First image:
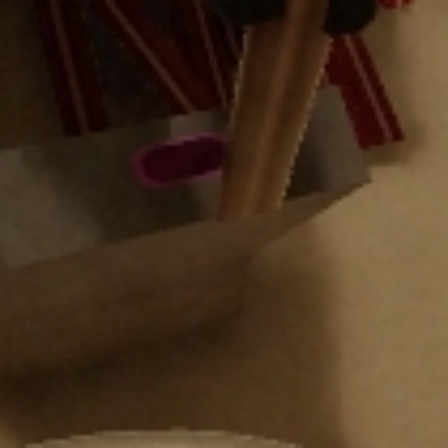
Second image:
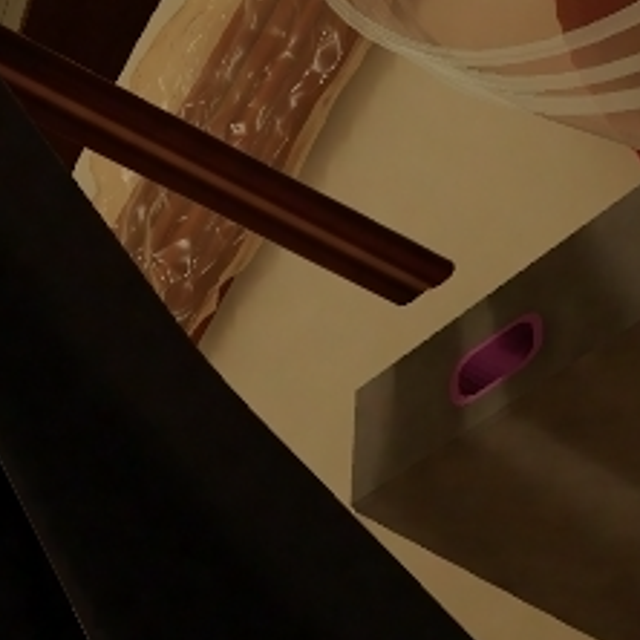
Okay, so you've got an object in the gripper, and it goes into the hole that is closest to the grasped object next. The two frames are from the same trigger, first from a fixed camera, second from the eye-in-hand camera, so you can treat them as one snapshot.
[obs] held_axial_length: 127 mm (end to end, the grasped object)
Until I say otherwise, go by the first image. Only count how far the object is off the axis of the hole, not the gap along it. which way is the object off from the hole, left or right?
right
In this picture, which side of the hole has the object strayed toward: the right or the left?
It has strayed toward the right.
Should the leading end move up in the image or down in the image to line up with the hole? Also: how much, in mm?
5 mm up
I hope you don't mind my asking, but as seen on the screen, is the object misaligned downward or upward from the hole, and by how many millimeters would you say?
Downward, 5 mm
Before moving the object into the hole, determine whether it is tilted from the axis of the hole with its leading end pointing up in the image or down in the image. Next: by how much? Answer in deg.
6° down
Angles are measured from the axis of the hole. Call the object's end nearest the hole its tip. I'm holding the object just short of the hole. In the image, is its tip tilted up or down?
Down
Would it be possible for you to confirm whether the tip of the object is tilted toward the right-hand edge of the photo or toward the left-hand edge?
It is tilted toward the right-hand edge.
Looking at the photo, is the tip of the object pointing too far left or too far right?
It's pointing too far right.
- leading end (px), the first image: (248, 208)
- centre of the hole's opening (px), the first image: (185, 159)
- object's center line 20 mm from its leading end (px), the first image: (264, 139)
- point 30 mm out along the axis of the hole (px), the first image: (263, 83)
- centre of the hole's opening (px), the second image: (495, 359)
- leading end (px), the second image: (424, 283)
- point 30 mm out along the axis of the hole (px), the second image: (127, 157)
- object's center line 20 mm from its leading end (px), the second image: (211, 173)
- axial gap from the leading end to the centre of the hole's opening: 4 mm
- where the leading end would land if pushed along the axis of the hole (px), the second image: (466, 306)
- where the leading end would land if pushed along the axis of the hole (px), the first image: (239, 215)
